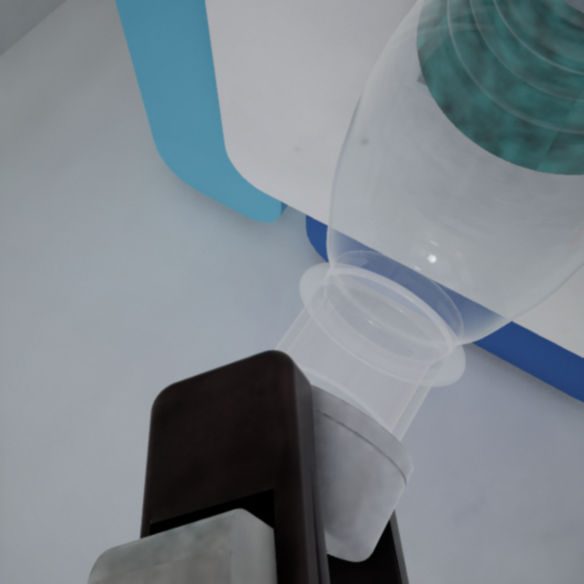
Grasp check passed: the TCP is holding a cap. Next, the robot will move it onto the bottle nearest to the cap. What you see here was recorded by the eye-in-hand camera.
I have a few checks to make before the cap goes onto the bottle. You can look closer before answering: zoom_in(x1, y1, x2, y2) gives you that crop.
zoom_in(150, 180, 460, 490)
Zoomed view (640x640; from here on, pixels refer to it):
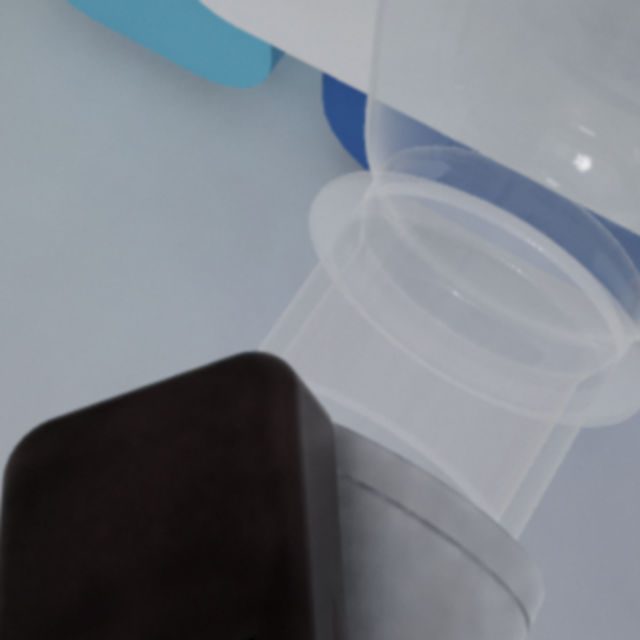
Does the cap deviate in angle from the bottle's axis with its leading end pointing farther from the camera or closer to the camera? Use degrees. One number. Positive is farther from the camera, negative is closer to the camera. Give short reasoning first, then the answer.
If it were straight, the cap would be seen about 74° from end-on
It's seen about 75° from end-on
Its back end leans 75 - 74 = 1° farther from the camera, so its leading end points closer to the camera
Answer: -1
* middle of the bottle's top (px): (366, 471)
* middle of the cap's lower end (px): (352, 500)
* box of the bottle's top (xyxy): [234, 370, 511, 566]
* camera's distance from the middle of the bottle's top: 11.2 cm
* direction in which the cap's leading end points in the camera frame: [0.46, -0.79, 0.40]
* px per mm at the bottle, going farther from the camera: 3.7
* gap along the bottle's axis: 2.6 mm
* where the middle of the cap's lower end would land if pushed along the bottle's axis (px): (369, 474)
